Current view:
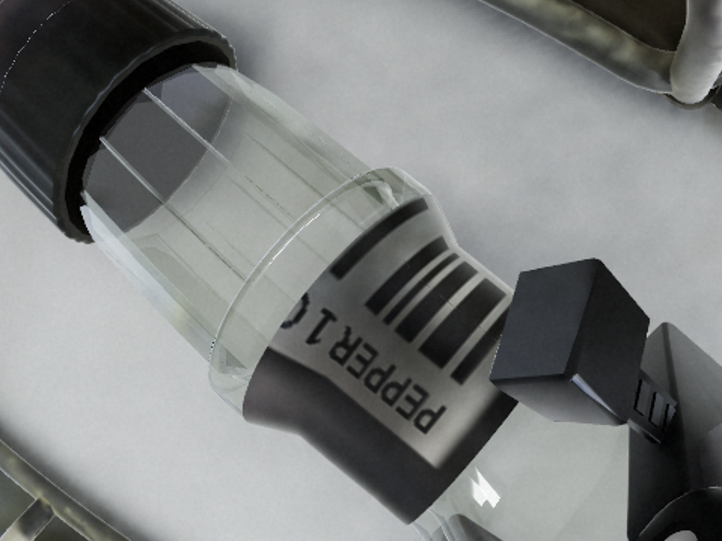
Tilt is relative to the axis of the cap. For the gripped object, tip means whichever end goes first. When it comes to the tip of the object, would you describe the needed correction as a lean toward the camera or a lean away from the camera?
Toward
